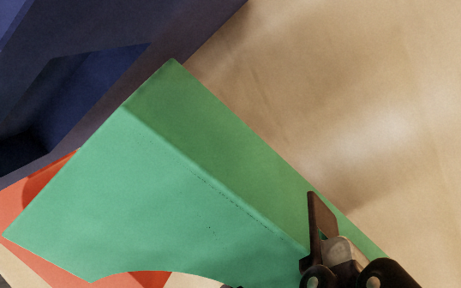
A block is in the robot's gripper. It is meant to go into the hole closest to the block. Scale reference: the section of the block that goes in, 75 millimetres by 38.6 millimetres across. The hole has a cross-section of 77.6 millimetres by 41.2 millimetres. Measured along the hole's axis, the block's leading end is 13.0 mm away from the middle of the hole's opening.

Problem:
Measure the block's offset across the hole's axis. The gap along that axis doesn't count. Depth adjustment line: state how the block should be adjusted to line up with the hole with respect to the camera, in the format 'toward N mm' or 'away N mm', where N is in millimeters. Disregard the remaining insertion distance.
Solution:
away 2 mm
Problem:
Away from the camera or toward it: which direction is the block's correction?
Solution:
Away from the camera.
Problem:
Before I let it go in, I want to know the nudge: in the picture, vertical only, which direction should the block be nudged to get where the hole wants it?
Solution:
Down
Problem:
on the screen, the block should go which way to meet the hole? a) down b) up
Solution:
a
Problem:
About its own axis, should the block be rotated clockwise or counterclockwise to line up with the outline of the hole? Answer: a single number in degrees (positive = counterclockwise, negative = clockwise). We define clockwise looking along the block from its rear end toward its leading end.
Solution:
-0.4
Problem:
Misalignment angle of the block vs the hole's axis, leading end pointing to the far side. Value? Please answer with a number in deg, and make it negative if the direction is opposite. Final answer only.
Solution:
-7.7
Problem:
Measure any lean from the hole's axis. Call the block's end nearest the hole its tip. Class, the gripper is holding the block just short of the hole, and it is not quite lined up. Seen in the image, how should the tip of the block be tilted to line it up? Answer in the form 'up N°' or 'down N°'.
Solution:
up 10.4°
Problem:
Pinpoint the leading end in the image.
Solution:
[87, 141]
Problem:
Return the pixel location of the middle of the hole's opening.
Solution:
[49, 121]
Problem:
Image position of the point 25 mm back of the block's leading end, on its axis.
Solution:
[146, 182]
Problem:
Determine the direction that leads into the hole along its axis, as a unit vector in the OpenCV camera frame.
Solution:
[-0.64, -0.76, -0.16]
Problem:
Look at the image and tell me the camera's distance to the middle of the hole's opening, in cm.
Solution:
12.4 cm
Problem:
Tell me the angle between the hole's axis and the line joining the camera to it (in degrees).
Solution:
74.9 degrees
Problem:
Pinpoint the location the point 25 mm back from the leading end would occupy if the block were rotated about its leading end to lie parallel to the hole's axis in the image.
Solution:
[138, 193]
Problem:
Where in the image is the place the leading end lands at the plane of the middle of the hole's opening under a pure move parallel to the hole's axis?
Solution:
[58, 113]
